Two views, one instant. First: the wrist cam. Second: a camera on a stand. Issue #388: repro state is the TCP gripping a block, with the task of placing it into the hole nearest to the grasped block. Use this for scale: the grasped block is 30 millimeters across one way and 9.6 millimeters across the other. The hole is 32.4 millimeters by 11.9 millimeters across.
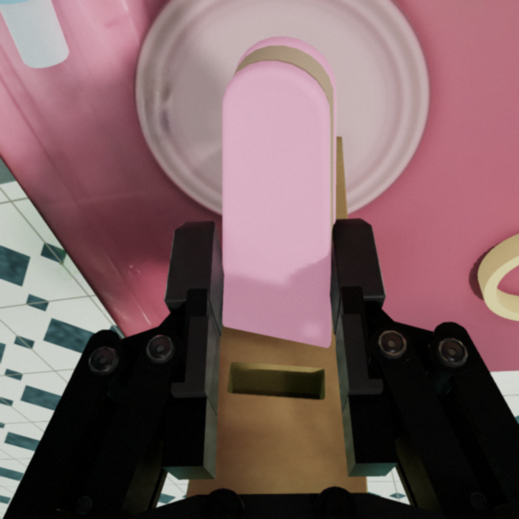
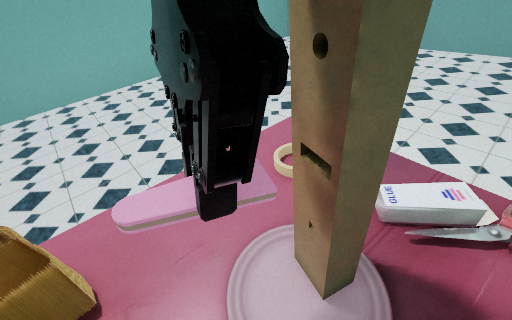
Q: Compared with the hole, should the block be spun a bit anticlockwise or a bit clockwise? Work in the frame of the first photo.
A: anticlockwise
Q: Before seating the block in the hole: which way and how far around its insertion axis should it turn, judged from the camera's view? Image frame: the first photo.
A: counterclockwise 9°
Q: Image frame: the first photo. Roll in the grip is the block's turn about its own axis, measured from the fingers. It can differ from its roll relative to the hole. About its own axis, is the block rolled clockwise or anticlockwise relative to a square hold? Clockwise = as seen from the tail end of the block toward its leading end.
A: Clockwise
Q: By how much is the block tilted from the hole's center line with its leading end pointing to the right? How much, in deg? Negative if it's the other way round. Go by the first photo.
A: 0
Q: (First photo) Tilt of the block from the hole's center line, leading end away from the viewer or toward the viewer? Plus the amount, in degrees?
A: Away, 8°
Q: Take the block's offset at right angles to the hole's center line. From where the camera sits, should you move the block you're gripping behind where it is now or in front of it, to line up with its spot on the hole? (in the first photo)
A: Behind
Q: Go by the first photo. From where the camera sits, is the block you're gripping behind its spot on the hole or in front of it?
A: In front
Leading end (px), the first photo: (278, 323)
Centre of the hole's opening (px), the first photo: (276, 380)
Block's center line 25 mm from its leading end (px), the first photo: (279, 272)
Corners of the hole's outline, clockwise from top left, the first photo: (231, 361), (324, 368), (325, 400), (226, 392)
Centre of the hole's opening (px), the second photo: (314, 160)
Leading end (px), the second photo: (265, 176)
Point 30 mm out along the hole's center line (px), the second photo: (273, 176)
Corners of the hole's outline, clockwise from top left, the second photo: (300, 141), (331, 166), (330, 181), (300, 155)
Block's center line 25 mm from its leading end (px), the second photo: (225, 187)
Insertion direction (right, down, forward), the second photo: [0.90, -0.33, 0.28]
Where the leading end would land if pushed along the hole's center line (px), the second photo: (314, 156)
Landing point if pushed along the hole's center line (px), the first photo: (275, 388)
